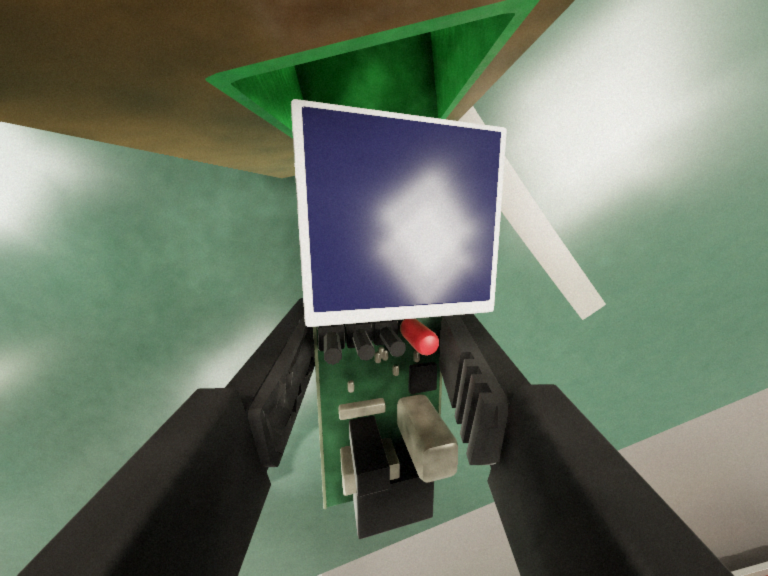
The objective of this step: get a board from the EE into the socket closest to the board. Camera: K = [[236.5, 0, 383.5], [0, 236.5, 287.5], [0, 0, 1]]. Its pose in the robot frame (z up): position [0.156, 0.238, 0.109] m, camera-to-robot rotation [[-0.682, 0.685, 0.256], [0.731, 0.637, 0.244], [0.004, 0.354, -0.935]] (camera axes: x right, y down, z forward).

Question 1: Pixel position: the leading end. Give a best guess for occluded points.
(380, 160)
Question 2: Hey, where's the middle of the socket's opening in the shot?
(373, 109)
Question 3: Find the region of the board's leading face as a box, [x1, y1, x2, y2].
[289, 95, 509, 186]
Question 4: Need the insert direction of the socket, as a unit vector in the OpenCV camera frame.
[-0.19, -0.92, -0.35]
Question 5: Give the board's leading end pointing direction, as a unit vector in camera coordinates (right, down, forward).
[-0.01, -0.99, -0.16]
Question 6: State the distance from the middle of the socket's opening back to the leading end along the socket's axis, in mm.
10.0 mm
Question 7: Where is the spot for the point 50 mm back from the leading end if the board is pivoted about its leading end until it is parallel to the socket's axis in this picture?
(412, 342)
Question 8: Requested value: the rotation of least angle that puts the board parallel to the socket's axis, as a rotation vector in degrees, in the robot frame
[-9, 7, 10]
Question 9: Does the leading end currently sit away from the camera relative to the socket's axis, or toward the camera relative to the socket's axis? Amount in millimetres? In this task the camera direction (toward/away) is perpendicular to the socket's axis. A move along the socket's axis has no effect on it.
Away, 0.1 mm
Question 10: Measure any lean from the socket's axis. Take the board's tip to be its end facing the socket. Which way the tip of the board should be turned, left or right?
It should be turned to the left.
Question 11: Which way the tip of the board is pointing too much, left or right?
It points too much to the right.
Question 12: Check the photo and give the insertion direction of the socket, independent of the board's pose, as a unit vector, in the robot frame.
[-0.59, -0.81, 0.00]
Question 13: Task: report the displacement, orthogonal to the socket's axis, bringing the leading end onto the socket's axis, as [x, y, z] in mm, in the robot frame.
[-0.3, 0.2, 0.1]
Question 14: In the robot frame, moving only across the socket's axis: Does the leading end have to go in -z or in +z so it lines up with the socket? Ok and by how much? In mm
+z, 0.1 mm
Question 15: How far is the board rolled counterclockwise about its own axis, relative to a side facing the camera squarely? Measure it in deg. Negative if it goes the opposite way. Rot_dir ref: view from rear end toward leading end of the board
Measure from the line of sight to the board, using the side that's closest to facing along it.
-13
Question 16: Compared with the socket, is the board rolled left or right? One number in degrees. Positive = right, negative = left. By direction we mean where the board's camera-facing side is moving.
15
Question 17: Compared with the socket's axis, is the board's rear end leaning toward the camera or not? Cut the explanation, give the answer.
Yes
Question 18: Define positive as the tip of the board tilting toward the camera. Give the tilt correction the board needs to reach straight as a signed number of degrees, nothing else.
12
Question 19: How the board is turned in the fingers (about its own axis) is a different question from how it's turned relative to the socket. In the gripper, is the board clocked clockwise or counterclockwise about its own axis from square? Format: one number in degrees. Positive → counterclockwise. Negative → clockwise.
-14
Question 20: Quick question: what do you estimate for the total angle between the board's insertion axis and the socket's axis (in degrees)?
15°
